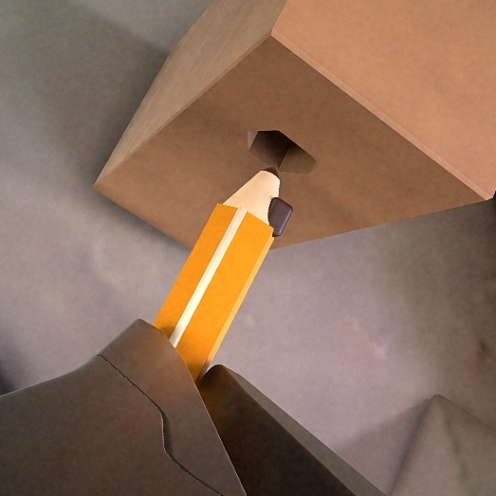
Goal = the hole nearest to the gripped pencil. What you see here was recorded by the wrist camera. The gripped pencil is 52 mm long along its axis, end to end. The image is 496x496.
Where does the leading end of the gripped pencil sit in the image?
(277, 162)
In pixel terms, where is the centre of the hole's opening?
(280, 153)
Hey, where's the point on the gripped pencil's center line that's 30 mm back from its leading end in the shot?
(180, 346)
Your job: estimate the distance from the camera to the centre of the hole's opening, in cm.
9.8 cm
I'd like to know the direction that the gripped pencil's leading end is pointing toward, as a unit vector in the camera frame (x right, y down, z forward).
[0.46, -0.87, 0.16]
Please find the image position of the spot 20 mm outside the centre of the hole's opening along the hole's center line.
(220, 272)
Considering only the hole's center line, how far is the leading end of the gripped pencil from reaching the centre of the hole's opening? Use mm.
1.4 mm
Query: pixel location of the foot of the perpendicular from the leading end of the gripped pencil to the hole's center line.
(276, 160)
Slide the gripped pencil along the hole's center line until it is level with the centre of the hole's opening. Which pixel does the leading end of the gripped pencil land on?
(281, 154)
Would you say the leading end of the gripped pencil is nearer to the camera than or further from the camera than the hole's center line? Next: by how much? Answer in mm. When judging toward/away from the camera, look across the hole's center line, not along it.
Further, 0.2 mm
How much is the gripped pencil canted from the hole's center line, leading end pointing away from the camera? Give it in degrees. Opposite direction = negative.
-4
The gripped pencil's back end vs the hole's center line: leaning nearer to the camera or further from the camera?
Further
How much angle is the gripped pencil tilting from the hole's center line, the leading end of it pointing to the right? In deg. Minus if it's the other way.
1
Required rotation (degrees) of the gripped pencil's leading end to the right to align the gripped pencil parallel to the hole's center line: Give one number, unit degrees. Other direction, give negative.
-1
